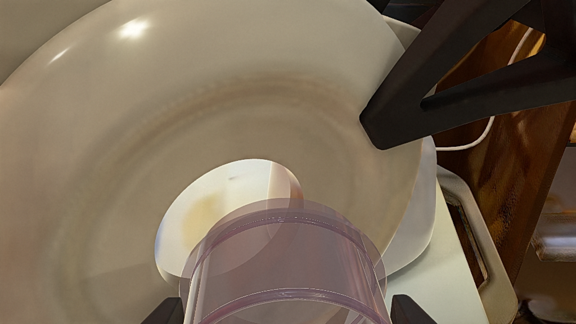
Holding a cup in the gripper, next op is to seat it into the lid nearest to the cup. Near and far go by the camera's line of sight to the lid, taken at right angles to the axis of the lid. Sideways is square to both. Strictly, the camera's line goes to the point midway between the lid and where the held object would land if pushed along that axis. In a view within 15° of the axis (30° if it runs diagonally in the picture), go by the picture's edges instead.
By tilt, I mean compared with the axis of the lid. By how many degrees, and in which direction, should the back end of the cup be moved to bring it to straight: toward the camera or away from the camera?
14°, away from the camera

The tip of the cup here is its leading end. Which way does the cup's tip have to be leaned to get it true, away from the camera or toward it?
Toward

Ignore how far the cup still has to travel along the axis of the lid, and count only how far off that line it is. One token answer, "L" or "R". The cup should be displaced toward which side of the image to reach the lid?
L

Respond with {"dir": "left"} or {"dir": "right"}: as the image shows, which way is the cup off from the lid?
{"dir": "right"}

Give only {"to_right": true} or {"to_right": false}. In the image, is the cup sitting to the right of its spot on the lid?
{"to_right": true}

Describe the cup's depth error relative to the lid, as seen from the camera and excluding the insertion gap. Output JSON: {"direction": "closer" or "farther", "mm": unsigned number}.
{"direction": "closer", "mm": 4.5}

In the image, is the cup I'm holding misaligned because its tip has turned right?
Yes

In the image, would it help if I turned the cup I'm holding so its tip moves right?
No
